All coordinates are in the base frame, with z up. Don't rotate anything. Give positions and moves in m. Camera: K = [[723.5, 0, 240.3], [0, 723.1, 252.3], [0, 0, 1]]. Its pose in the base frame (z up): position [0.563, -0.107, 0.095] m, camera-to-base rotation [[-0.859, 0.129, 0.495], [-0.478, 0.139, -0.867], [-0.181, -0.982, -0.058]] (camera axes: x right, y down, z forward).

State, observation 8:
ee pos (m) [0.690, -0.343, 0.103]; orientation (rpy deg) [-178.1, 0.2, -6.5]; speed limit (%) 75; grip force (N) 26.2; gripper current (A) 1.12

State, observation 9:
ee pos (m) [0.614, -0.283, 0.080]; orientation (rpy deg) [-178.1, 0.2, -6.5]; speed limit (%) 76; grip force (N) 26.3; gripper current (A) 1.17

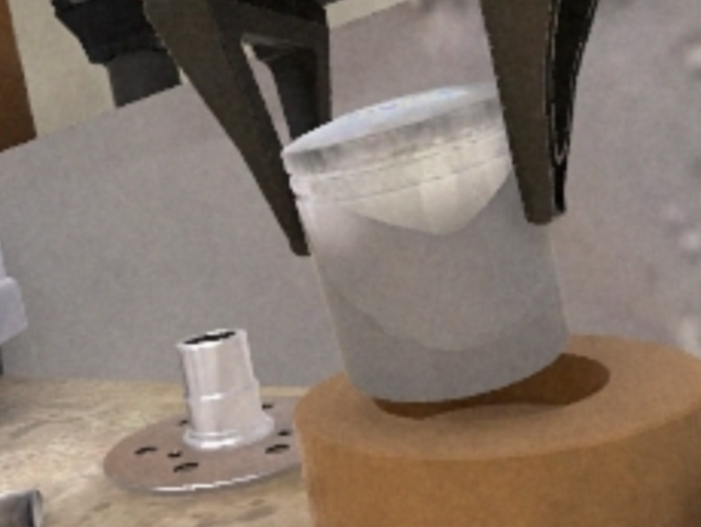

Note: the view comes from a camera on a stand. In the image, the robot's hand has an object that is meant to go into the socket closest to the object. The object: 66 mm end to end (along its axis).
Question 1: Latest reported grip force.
26.3 N

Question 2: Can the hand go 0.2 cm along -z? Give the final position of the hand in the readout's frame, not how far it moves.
[0.614, -0.283, 0.078]
